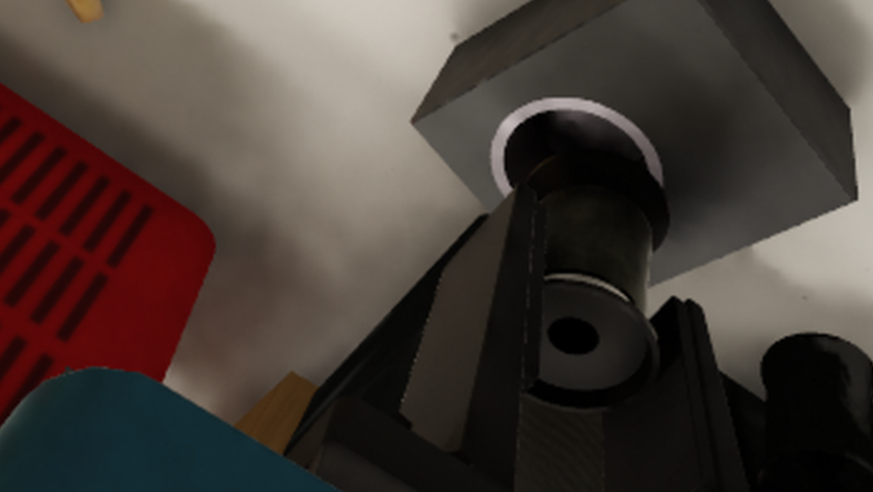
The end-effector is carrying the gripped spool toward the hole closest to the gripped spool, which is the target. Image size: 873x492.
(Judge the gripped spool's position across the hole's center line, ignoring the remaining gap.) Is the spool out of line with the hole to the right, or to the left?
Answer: right
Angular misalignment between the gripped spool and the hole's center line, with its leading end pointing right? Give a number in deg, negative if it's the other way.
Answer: -4
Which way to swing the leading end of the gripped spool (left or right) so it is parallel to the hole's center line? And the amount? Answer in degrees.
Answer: Right, 4 degrees
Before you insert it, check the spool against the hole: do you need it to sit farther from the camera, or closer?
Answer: Closer
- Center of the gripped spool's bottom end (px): (595, 208)
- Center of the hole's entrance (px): (575, 171)
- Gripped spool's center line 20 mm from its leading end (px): (581, 286)
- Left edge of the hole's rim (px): (504, 148)
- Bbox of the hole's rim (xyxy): [503, 108, 649, 230]
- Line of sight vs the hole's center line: 42 degrees
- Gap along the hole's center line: 5 mm
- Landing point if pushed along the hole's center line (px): (599, 193)
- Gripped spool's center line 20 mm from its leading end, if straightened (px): (574, 284)
